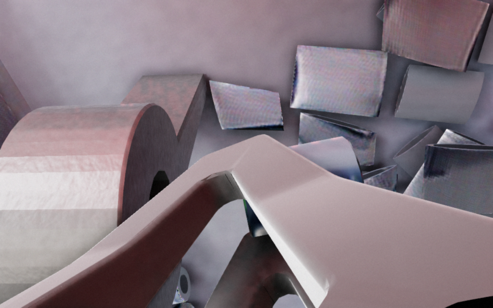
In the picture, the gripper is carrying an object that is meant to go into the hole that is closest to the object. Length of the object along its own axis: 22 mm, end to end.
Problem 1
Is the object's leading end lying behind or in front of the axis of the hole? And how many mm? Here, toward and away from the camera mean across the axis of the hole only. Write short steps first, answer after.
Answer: Leading end at [242, 197], hole at [161, 214]
Gap along the axis ≈ 18.3 mm
Pushed straight in, it lands at [151, 198]
Its miss has a component of 10.5 px toward the viewer
Scale that way ≈ 1.36 px/mm
Offset = 10.5 / 1.36 = 7.7 mm
So: in front, 7.7 mm

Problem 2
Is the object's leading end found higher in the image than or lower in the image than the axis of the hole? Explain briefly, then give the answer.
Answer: Leading end at [242, 197], hole at [161, 214]
Gap along the axis ≈ 18.3 mm
Pushed straight in, it lands at [151, 198]
Its miss has a component of 15.6 px toward the top of the picture
Scale that way ≈ 4.83 px/mm
Offset = 15.6 / 4.83 = 3.2 mm
So: higher

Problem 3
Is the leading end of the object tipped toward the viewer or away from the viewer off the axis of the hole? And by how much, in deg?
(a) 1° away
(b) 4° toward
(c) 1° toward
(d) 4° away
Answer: b
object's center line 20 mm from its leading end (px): [341, 177]
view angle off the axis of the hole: 75°
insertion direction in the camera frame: [-1.00, 0.02, 0.07]
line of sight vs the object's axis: 90°
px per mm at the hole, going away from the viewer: 1.3
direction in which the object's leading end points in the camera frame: [-0.98, 0.20, -0.03]
